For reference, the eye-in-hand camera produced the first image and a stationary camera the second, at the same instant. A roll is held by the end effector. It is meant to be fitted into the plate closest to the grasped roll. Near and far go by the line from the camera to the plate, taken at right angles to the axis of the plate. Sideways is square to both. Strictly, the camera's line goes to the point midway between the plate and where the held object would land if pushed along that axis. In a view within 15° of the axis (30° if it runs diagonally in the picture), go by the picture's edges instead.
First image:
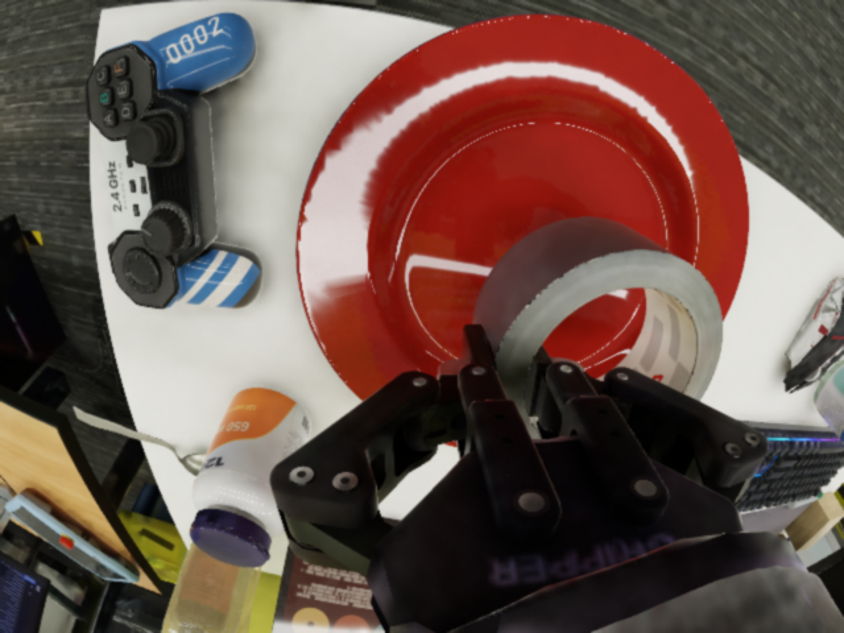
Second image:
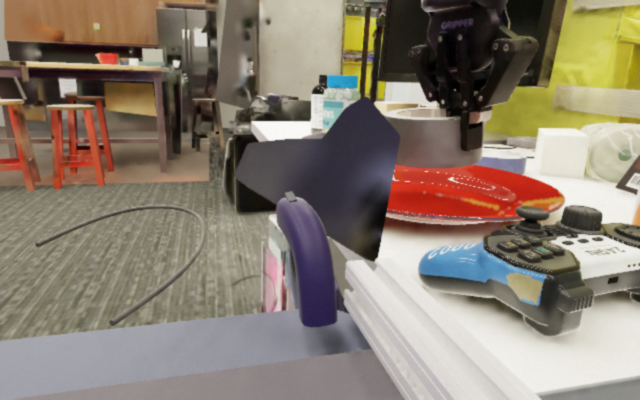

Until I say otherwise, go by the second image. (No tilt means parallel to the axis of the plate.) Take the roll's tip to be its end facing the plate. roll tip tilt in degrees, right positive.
4
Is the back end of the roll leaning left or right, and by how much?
Left, 4°
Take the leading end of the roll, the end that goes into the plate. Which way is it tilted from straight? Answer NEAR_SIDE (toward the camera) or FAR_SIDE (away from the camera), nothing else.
FAR_SIDE
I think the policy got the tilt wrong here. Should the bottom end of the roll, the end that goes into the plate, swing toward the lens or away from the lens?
toward
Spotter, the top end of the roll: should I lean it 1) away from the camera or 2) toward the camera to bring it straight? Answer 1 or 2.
1
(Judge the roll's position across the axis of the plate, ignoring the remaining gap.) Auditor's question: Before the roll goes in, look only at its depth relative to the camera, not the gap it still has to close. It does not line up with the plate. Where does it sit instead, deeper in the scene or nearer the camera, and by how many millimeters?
Deeper in the scene, 10.6 mm
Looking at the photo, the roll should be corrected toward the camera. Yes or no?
Yes
